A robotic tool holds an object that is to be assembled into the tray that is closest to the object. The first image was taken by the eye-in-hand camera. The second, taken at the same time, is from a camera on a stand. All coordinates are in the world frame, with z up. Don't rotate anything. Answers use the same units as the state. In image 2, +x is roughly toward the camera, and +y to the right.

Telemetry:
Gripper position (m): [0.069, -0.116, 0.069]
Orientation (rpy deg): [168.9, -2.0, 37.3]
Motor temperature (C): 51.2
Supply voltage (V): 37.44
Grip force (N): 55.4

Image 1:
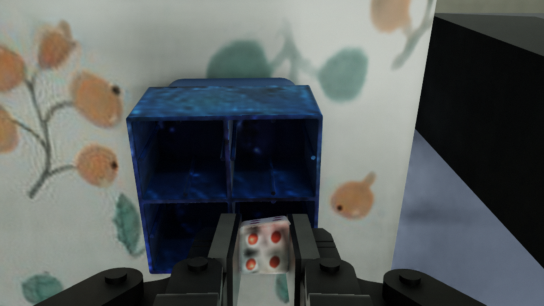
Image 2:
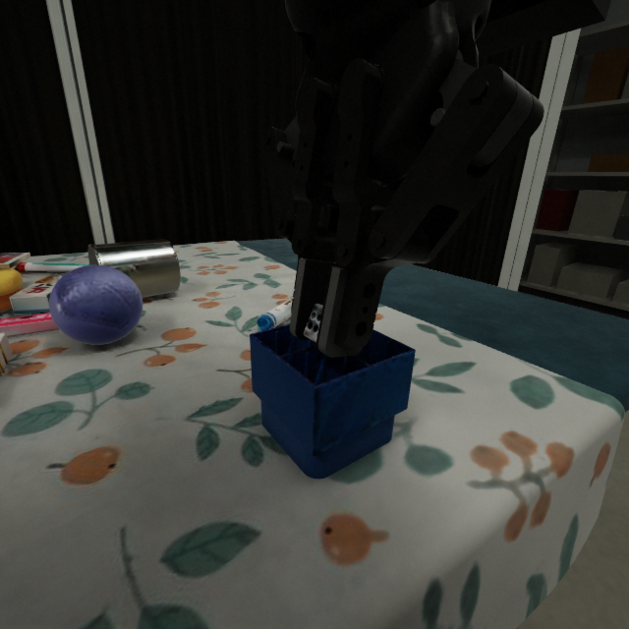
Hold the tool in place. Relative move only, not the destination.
[0.000, 0.000, 0.000]
